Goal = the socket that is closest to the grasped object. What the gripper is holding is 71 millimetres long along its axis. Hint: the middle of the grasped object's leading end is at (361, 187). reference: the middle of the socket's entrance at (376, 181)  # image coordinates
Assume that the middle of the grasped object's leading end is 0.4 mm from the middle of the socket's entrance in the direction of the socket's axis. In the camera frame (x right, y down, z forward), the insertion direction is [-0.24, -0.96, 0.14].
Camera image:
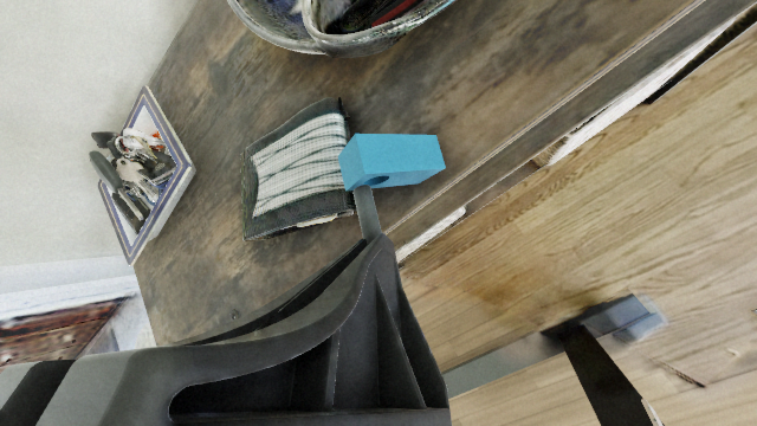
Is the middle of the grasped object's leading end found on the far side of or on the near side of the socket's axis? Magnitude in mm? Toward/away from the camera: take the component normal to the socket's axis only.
Unclear from this view: probably between 4.0 mm to the near side and 7.0 mm to the far side. I'd look again from closer, or from another side.
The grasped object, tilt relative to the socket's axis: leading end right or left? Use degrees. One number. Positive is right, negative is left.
0
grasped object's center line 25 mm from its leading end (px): (371, 229)
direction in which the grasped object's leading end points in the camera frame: [-0.23, -0.96, 0.14]
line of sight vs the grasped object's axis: 75 degrees
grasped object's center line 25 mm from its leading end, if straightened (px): (371, 228)
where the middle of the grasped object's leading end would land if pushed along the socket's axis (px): (361, 186)
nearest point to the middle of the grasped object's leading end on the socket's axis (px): (376, 181)
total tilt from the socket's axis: 0 degrees
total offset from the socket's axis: 9.8 mm
